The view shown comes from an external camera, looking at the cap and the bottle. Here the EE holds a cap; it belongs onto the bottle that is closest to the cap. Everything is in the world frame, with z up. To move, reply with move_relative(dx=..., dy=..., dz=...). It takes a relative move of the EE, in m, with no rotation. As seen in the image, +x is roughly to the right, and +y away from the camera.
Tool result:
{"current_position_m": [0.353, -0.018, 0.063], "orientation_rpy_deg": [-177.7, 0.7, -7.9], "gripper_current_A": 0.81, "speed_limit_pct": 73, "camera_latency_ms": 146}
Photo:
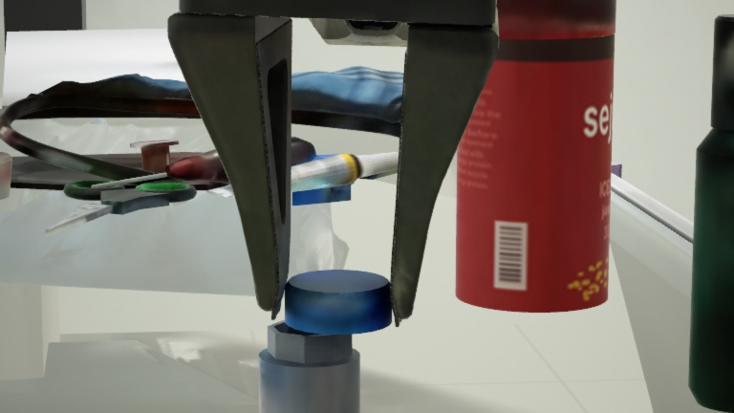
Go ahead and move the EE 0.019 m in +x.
move_relative(dx=0.019, dy=0.000, dz=0.000)
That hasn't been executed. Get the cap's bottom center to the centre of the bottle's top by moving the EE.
move_relative(dx=-0.007, dy=0.007, dz=-0.003)
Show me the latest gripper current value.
0.81 A
